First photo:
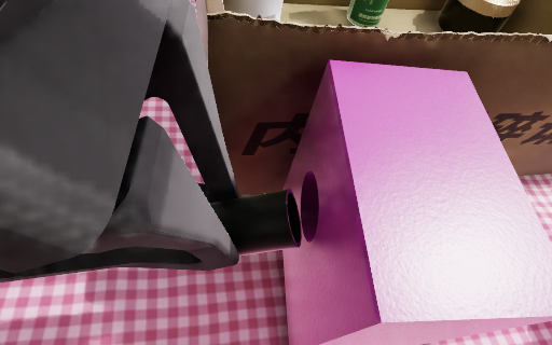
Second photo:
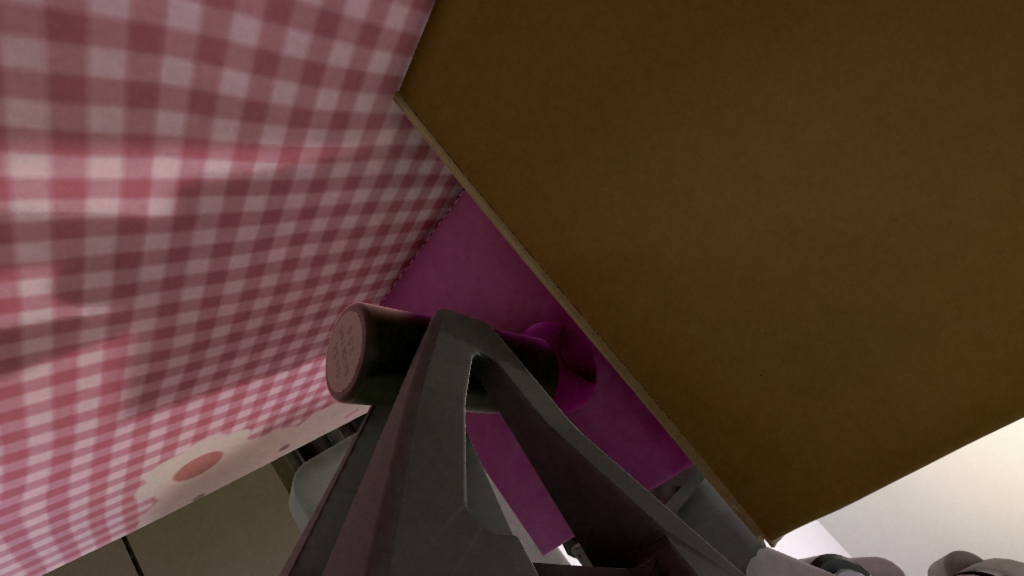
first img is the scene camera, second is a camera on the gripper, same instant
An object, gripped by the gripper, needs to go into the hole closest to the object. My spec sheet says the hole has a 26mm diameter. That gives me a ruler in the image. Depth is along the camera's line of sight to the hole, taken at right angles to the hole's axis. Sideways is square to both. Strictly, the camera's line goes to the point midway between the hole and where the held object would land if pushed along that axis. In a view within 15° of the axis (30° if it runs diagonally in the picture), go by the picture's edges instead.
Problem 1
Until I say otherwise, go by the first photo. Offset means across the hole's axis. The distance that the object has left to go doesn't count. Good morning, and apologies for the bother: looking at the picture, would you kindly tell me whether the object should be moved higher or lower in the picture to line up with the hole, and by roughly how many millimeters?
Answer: Higher, by 4 mm
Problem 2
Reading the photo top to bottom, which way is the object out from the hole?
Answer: Toward the bottom
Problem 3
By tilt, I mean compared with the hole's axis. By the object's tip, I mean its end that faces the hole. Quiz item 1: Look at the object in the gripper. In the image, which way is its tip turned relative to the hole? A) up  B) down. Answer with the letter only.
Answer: A
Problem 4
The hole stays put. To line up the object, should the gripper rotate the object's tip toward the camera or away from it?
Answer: Rotate the tip 24° away from the camera.
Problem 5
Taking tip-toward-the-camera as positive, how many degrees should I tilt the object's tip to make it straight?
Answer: -24 degrees
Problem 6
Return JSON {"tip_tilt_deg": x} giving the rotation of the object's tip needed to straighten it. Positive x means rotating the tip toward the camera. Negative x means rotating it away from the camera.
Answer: {"tip_tilt_deg": -24}
